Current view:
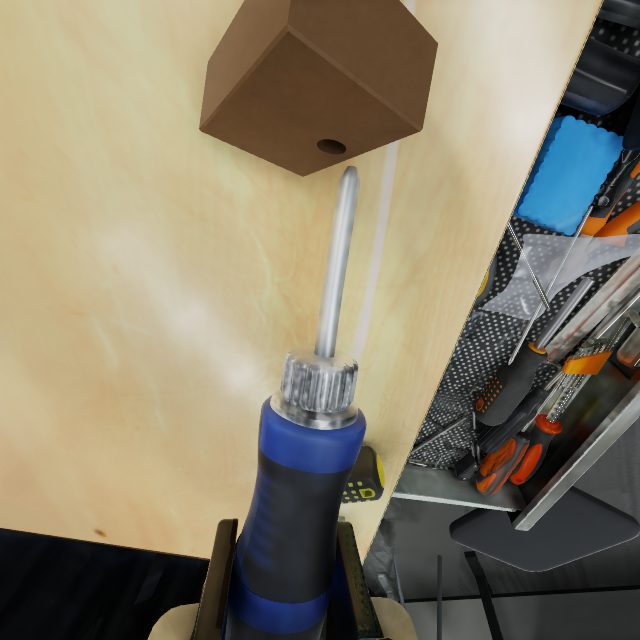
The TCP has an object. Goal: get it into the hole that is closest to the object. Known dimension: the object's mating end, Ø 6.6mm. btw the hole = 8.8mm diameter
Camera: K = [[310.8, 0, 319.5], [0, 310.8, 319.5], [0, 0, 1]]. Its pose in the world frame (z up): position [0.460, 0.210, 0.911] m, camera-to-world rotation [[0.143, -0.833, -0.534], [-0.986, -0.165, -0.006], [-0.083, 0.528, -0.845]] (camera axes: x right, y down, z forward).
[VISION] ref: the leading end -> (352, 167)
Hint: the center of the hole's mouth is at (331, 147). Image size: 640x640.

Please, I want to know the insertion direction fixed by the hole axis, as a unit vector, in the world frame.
[0.88, 0.00, -0.47]
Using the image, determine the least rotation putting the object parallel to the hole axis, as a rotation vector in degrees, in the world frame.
[0, 4, 0]
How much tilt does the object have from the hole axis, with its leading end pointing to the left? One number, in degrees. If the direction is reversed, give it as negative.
0
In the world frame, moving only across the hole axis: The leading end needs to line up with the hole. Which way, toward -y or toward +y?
+y
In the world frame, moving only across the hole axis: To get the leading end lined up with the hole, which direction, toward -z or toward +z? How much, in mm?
0.1 mm -z
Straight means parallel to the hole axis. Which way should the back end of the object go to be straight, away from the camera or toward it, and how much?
Toward the camera, 4 degrees.
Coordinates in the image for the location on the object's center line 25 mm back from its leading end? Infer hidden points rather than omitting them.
(337, 253)
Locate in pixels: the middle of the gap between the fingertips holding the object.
(284, 530)
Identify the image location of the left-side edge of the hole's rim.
(316, 144)
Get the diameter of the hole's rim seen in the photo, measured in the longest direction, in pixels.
30
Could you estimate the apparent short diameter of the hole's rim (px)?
14
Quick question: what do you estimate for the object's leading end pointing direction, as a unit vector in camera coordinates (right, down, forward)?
[0.17, -0.98, -0.14]
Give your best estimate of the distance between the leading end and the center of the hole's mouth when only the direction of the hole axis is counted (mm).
4.8
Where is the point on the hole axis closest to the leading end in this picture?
(328, 163)
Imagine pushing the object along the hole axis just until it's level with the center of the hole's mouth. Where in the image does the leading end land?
(355, 151)
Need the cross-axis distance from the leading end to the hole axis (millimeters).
7.0
